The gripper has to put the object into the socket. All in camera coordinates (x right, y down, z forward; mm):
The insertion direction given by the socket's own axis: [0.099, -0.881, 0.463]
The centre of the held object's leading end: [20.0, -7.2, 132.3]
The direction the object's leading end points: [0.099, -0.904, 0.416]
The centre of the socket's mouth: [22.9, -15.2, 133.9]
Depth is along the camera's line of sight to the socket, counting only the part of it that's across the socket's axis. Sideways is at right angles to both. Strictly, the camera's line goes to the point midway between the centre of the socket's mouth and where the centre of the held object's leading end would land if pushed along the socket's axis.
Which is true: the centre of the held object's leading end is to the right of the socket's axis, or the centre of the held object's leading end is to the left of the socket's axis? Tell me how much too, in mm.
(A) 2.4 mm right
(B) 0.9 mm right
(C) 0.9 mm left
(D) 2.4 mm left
D
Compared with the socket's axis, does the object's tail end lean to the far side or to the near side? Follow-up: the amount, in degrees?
3° to the far side
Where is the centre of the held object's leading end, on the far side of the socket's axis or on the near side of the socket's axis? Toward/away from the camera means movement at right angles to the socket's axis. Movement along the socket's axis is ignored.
Far side
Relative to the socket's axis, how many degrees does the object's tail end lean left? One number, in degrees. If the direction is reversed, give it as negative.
0
